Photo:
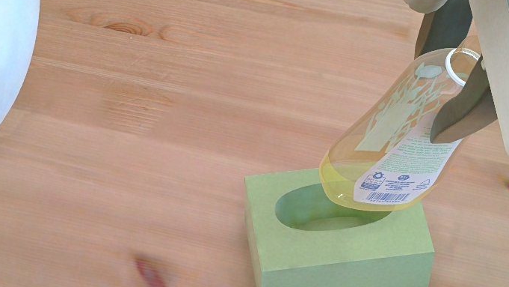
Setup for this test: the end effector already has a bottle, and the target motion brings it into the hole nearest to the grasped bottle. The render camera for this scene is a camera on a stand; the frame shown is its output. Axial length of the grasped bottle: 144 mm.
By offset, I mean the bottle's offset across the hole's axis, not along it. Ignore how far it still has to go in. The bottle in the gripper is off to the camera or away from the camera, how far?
To the camera, 13.7 mm.

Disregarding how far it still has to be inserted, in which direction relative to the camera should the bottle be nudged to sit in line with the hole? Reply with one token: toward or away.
away

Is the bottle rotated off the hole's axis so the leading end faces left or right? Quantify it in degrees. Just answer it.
left, 20°

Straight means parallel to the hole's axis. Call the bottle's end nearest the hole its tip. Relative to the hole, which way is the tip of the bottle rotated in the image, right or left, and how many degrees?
Left, 20 degrees

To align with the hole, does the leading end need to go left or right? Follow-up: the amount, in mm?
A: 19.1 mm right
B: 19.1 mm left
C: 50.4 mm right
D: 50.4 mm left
B

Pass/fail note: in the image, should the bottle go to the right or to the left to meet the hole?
To the left

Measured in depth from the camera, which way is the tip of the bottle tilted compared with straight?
Away from the camera

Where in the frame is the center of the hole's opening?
[335, 205]

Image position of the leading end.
[368, 185]

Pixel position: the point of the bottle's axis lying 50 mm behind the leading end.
[403, 143]

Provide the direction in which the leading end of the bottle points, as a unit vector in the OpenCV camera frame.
[-0.32, 0.48, 0.81]

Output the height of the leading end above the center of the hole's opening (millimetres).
40.4 mm

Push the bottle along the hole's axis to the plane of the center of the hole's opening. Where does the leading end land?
[363, 225]

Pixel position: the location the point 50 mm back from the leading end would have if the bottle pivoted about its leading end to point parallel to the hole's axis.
[373, 132]

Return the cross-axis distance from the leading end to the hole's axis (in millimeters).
23.5 mm
